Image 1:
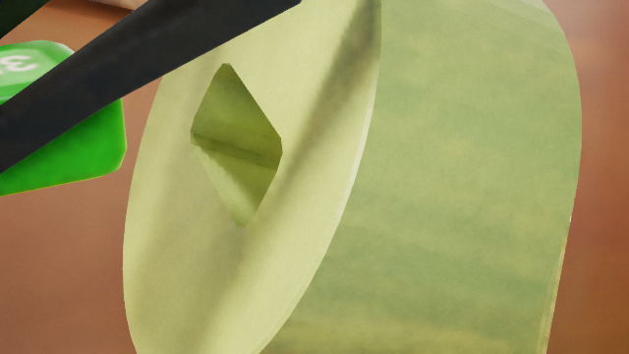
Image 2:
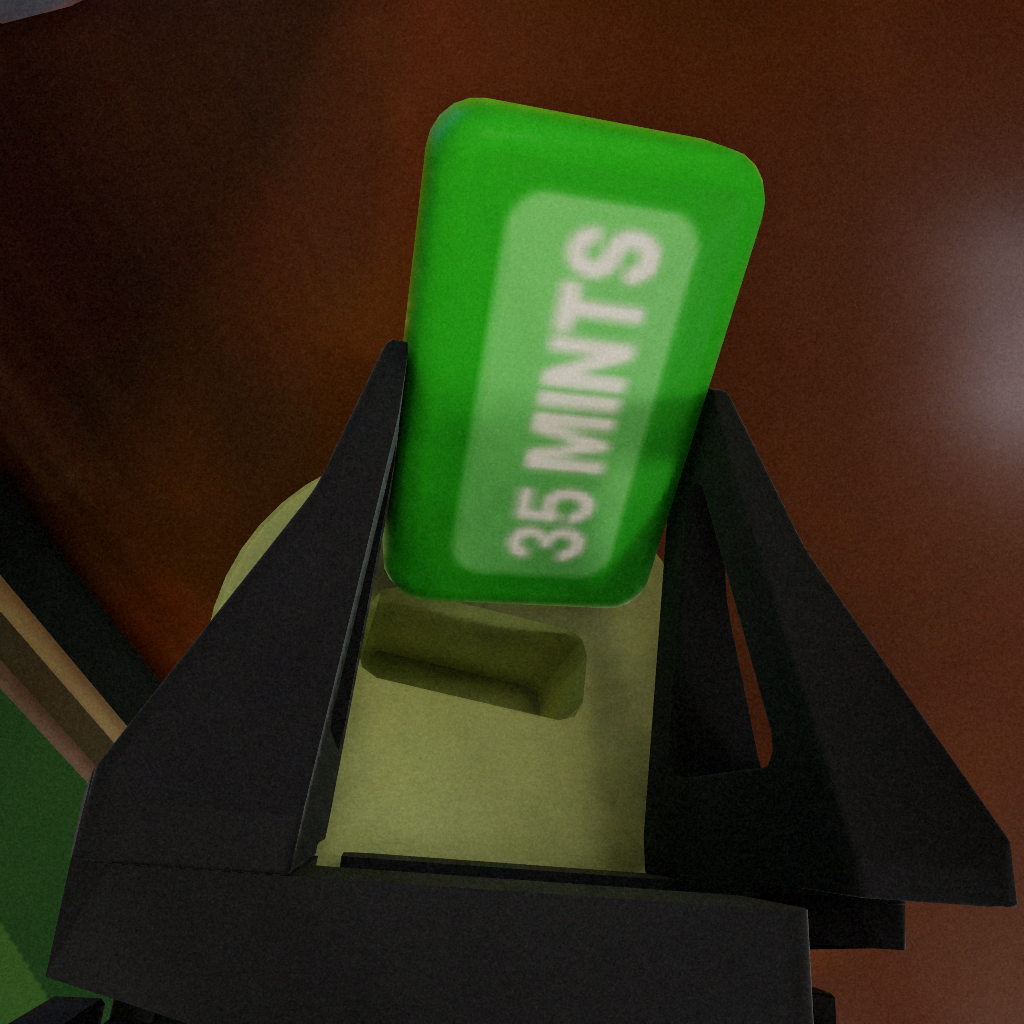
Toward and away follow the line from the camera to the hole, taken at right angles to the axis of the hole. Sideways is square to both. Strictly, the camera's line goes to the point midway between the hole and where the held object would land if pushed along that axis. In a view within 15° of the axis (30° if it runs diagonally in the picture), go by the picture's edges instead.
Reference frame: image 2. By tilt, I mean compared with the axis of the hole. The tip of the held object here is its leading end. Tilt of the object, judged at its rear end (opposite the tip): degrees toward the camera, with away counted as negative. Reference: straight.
-23°
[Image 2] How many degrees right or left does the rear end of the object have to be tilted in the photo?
15° right.
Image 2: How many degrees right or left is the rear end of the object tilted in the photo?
15° left.
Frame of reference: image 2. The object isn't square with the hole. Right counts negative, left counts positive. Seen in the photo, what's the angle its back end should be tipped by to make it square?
-15°
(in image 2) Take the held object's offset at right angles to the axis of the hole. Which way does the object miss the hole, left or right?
left
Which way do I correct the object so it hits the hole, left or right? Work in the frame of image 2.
right
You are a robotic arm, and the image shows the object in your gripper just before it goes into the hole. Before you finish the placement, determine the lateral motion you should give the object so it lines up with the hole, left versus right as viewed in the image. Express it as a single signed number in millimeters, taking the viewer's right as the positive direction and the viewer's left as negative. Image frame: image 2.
+2 mm
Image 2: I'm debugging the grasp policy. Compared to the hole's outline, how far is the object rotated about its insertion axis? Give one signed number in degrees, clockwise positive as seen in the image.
-11°
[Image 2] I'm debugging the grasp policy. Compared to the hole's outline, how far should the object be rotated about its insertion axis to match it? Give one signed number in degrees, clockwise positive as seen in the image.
11°
